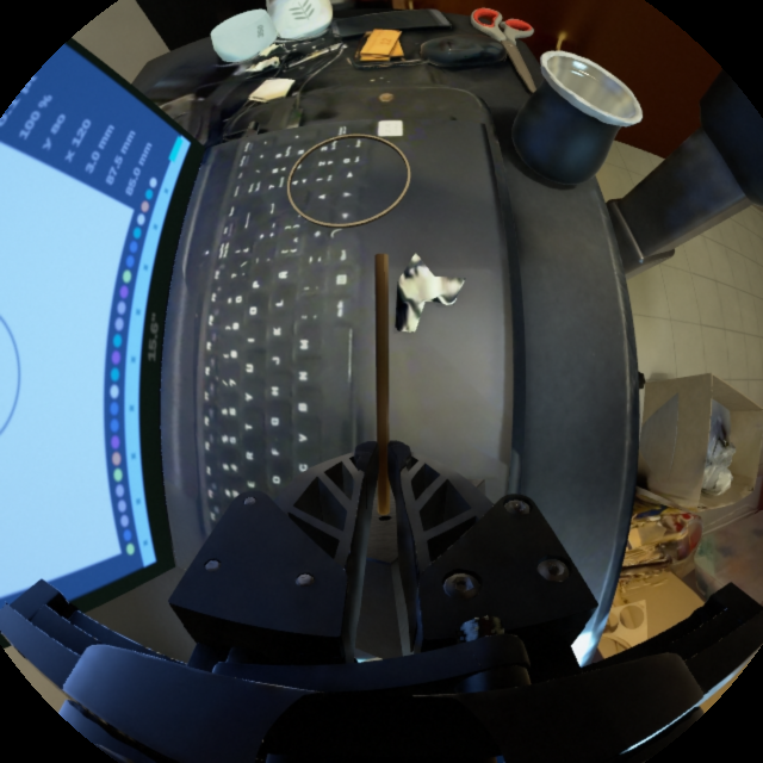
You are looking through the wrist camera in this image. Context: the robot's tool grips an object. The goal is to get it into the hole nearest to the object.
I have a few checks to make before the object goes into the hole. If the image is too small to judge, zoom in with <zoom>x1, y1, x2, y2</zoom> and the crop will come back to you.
<zoom>350, 420, 470, 540</zoom>
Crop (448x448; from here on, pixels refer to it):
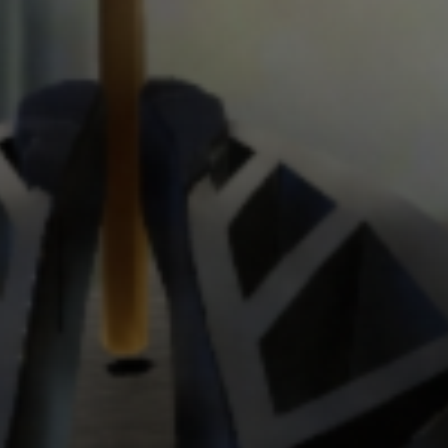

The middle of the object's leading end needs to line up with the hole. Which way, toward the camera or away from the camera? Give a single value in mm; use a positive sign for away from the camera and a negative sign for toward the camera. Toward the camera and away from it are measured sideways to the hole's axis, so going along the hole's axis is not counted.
2.0

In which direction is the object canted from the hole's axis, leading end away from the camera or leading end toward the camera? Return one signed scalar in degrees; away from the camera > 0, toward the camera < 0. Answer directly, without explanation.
11

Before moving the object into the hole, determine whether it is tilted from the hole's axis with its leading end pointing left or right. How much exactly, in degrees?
left, 5°

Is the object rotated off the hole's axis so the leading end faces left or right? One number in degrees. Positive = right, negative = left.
-5
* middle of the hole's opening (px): x=130, y=366
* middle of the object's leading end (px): x=124, y=344
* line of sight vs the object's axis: 59°
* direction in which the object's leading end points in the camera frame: [0.01, 0.99, 0.14]
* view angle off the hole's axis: 68°
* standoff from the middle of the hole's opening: 3.5 mm
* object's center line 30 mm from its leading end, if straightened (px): x=92, y=75
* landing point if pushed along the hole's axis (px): x=128, y=373
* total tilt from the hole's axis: 12°
